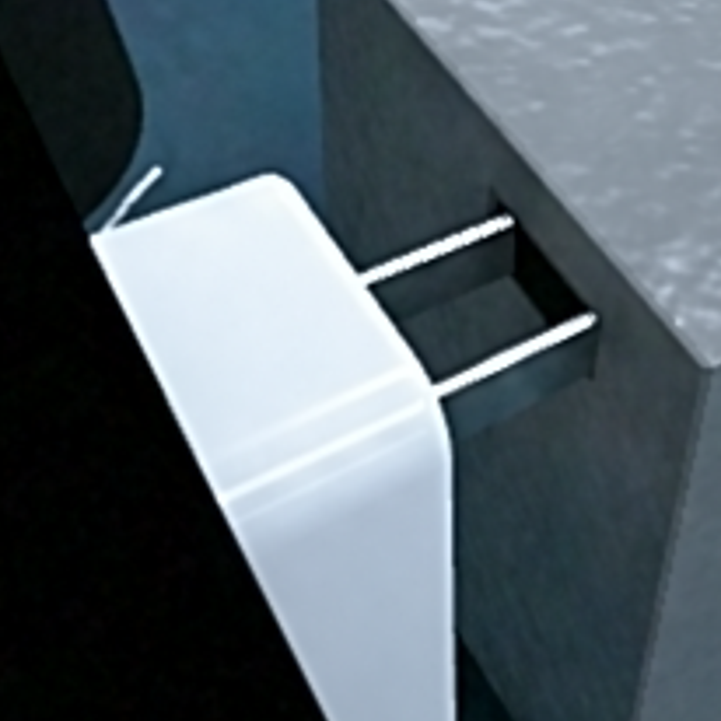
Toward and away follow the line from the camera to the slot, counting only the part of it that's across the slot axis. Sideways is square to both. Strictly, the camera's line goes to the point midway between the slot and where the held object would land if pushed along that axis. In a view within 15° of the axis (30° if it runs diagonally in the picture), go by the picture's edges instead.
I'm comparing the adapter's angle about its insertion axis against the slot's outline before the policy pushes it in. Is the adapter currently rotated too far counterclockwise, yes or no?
Yes.
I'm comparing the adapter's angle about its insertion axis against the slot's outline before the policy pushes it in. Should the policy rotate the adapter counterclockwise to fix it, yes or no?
No.
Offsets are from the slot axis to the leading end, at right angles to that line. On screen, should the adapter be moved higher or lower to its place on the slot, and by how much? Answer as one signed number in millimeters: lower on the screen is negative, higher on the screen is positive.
+1.1 mm
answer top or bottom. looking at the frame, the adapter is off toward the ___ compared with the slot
bottom
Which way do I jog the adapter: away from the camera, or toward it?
away
